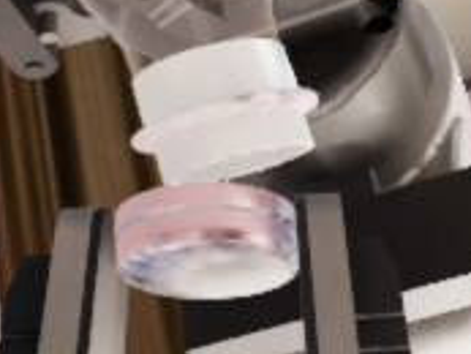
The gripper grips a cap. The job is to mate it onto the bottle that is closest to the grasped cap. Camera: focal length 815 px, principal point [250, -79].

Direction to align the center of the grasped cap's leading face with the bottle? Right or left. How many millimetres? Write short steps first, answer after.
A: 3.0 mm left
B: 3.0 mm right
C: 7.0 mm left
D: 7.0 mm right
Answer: Leading end at [206, 218], bottle at [240, 166]
Gap along the axis ≈ 6.3 mm
Pushed straight on, it lands at [197, 177]
Its miss has a component of 44.0 px left
Scale that way ≈ 6.31 px/mm
Offset = 44.0 / 6.31 = 7.0 mm
Answer: D

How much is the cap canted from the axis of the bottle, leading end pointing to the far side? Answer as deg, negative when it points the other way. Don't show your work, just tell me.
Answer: 16

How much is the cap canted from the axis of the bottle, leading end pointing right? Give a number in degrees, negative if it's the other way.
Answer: 12
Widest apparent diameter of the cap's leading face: 183 px
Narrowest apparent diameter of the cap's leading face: 68 px
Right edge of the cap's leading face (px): [297, 213]
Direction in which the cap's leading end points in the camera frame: [-0.03, -0.76, 0.65]
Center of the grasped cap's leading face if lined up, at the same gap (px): [249, 206]
